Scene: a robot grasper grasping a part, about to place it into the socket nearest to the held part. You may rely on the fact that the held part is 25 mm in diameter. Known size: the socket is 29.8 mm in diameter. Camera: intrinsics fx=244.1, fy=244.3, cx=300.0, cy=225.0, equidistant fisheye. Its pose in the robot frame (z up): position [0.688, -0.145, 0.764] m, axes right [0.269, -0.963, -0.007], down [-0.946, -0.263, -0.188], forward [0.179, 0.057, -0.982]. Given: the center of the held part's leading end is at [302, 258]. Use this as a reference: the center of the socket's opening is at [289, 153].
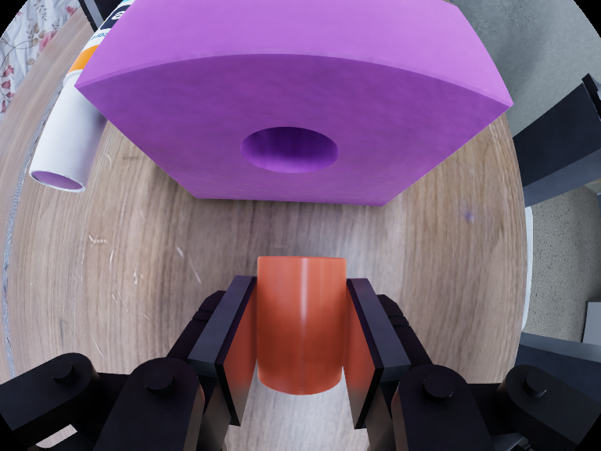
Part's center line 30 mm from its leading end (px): [300, 359]
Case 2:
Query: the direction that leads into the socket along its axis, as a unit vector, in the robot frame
[0.97, 0.23, 0.00]
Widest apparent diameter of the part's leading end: 89 px
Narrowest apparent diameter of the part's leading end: 3 px
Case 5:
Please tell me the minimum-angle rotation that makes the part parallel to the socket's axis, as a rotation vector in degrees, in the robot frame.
[0, 1, -1]
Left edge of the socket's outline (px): [241, 153]
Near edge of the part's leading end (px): [304, 256]
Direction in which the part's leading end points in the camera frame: [0.02, -0.99, 0.17]
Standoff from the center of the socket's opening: 30.7 mm
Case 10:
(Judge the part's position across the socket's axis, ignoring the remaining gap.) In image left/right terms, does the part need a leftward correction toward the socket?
Yes
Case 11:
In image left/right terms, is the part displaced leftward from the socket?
No
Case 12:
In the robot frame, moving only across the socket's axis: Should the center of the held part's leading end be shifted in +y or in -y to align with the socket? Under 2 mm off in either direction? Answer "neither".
+y
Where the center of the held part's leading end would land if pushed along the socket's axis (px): [305, 158]
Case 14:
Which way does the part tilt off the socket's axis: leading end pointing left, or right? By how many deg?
Left, 1 degree
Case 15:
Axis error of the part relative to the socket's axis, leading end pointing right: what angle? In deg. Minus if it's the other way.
-1
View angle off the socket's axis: 63 degrees
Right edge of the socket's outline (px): [338, 156]
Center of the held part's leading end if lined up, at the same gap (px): [284, 257]
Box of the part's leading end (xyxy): [257, 256, 346, 259]
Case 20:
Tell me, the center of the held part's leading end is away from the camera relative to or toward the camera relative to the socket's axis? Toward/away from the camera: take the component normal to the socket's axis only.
Away
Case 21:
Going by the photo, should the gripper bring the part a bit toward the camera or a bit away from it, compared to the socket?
A bit toward the camera, 2.7 mm.
